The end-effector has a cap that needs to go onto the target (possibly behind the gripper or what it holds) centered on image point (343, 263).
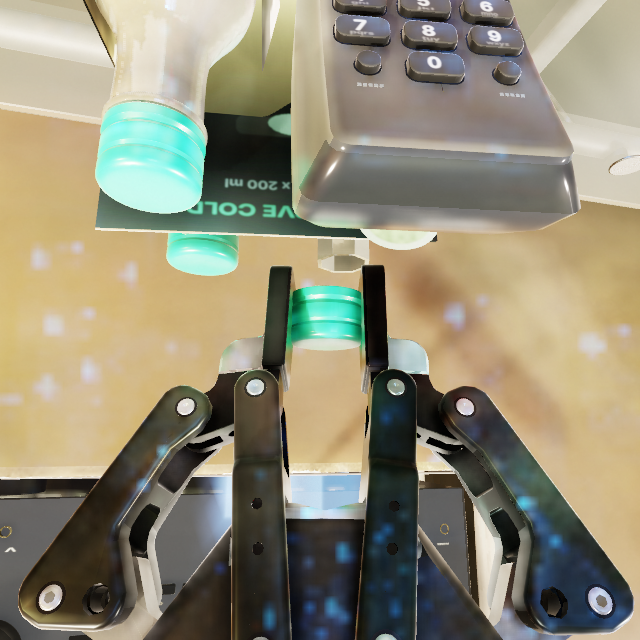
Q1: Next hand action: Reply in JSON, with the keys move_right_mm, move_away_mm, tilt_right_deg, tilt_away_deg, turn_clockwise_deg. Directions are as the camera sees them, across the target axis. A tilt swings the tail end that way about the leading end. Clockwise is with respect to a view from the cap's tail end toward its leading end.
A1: {"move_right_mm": 6.0, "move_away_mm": 12.4, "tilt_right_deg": 0, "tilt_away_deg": -1, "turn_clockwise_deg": 0}

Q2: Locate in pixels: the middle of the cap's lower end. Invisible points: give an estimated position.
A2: [326, 296]

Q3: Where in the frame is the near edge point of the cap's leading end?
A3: [325, 284]

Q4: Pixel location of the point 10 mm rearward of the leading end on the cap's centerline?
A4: [326, 325]

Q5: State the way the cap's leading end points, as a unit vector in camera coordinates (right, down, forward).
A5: [0.01, -0.97, 0.24]

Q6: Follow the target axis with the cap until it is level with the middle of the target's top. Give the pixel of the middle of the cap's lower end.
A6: [326, 250]

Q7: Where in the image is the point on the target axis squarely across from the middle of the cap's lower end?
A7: [343, 306]
